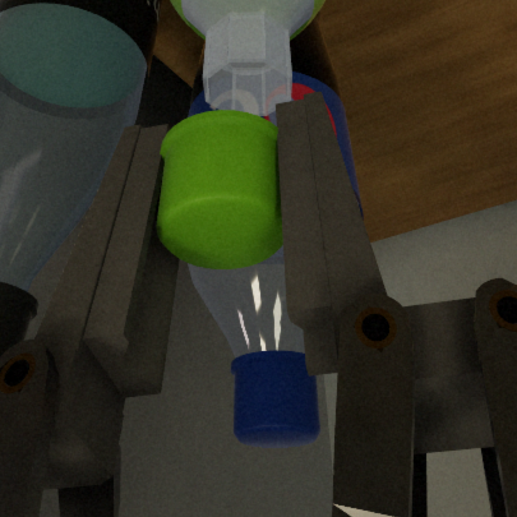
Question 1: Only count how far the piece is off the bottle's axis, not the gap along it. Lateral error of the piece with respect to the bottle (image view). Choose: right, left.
Left
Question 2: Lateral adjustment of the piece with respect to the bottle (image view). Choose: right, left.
Right
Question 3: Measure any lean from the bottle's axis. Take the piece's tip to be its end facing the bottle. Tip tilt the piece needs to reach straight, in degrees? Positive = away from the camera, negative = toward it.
-5.0°
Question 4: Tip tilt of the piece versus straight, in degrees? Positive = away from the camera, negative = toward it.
+5.0°
